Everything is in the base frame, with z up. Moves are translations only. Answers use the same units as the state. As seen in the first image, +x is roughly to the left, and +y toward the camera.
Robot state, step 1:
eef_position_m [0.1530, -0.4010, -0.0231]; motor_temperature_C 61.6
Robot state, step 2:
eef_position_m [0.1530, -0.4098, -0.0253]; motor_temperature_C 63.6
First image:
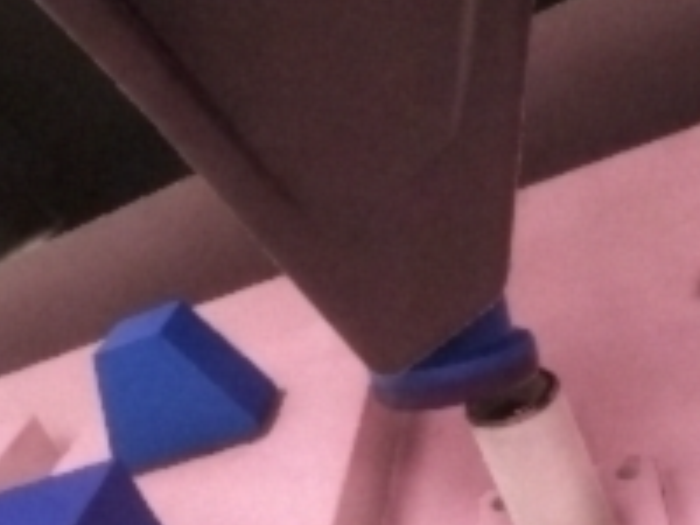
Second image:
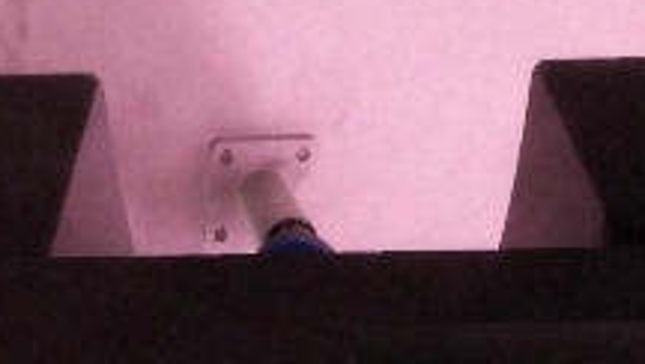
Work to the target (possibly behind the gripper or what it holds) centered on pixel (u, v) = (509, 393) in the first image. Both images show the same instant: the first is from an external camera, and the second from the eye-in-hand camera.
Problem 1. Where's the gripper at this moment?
[0.1530, -0.4098, -0.0253]
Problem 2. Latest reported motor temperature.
63.6 C
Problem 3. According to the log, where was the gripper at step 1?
[0.1530, -0.4010, -0.0231]
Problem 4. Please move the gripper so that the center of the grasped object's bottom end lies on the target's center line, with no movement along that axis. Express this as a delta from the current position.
[-0.0038, 0.0005, 0.0000]
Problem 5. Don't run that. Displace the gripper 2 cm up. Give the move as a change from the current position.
[0.0000, 0.0000, 0.0200]
